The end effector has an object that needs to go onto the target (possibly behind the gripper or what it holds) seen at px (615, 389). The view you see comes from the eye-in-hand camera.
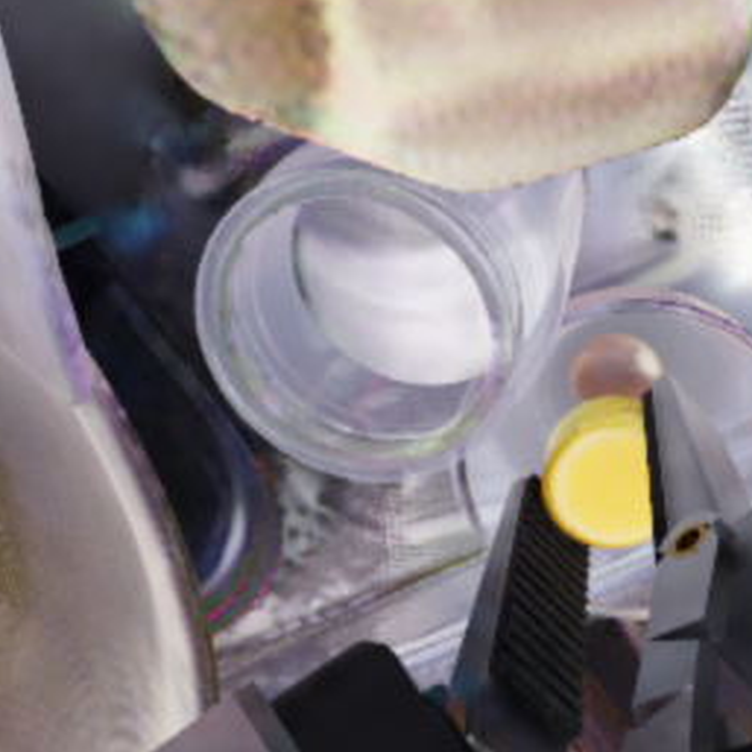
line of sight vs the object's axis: 29°
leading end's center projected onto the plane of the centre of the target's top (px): (617, 402)
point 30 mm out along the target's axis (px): (610, 445)
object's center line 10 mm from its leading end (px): (614, 479)
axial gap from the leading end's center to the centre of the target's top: 29.1 mm

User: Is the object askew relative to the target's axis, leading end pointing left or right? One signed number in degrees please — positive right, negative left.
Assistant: -4

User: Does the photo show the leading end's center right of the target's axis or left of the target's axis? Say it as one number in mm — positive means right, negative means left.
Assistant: +0.8
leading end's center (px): (613, 457)

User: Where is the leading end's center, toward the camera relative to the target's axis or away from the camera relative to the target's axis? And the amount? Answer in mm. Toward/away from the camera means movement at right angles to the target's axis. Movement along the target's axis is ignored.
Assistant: away, 3.7 mm
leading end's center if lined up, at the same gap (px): (610, 443)
